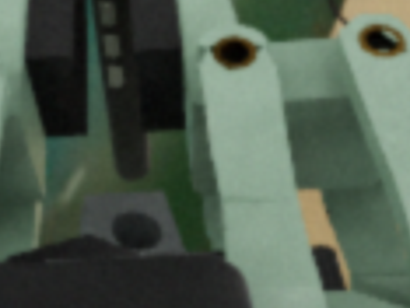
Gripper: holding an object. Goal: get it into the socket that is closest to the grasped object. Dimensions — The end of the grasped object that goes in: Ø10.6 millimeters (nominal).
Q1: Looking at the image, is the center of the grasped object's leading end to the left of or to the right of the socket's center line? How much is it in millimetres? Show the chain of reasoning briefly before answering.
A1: Leading end at (133, 168), socket at (136, 230)
Gap along the axis ≈ 23.3 mm
Pushed straight in, it lands at (125, 229)
Its miss has a component of 11.6 px left
Scale that way ≈ 3.38 px/mm
Offset = 11.6 / 3.38 = 3.4 mm
Answer: 3.4 mm left
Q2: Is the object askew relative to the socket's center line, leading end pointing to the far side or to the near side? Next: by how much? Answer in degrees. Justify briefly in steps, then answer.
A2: If it were straight, the object would be seen about 50° from end-on
It's seen about 42° from end-on
Its back end leans 50 - 42 = 8° to the near side, so its leading end points to the far side
Answer: 8 deg to the far side
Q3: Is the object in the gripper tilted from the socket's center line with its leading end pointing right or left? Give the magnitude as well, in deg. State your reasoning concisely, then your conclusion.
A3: Leading end at (133, 168)
50 mm back along its center line: (116, 28)
If it were straight, that would be at (154, 14)
The difference has a component of 35.0 px left
At about 4.05 px/mm, that's 35.0 / 4.05 = 8.6 mm
Its back end leans asin(8.6 / 50) = 10° that way, so its leading end points right
Answer: 10 deg right
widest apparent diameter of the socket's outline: 52 px
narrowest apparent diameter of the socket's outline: 38 px
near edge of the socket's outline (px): (134, 250)
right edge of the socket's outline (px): (162, 235)
